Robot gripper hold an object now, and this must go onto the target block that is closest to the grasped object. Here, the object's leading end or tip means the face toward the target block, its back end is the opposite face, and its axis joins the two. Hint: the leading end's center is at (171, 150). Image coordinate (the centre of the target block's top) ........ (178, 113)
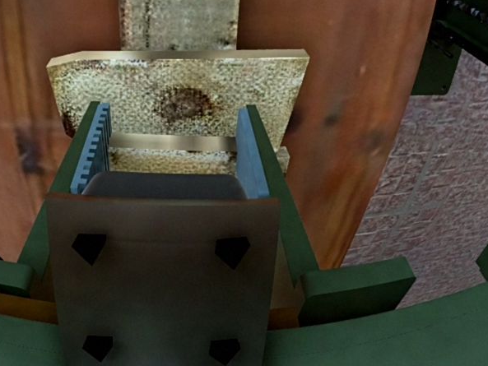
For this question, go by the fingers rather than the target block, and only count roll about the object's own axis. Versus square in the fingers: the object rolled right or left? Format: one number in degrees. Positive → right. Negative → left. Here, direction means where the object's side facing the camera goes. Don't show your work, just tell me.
+1

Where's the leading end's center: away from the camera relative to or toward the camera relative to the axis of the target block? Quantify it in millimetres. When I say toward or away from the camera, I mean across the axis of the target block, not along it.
Away, 7.9 mm

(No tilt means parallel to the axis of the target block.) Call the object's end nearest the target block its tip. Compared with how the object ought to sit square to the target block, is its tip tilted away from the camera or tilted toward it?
Toward it

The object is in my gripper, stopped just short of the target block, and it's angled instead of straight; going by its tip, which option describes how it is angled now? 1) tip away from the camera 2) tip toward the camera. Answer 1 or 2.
2

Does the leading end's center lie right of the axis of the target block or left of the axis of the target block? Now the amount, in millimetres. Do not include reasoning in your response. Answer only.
Left, 2.9 mm

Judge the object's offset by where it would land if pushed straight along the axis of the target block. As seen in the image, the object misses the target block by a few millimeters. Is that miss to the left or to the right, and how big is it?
To the left, 2.9 mm

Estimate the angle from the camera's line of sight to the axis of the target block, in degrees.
32 degrees

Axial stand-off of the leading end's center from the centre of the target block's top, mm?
14.9 mm

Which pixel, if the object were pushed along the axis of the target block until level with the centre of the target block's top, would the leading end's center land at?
(171, 129)
